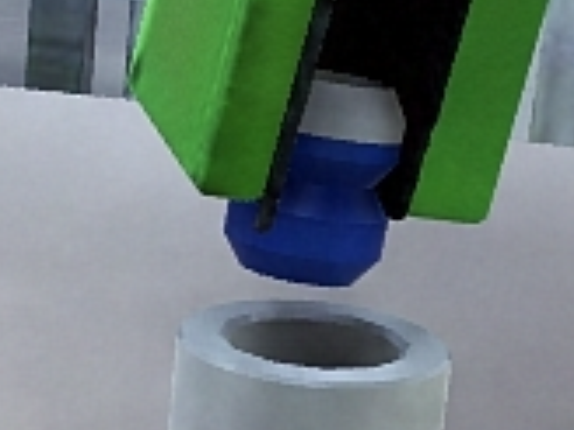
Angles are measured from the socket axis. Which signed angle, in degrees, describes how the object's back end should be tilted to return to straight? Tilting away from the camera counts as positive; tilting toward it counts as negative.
-6°

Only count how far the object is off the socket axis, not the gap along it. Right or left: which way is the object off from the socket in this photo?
It's off to the left.

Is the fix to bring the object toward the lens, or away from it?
Toward the lens, 4.8 mm.

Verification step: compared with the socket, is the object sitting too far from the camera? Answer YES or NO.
YES

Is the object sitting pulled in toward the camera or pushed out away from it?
Pushed out away from the camera, 4.8 mm.

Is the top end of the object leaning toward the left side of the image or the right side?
Right side

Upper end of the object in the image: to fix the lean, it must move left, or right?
left
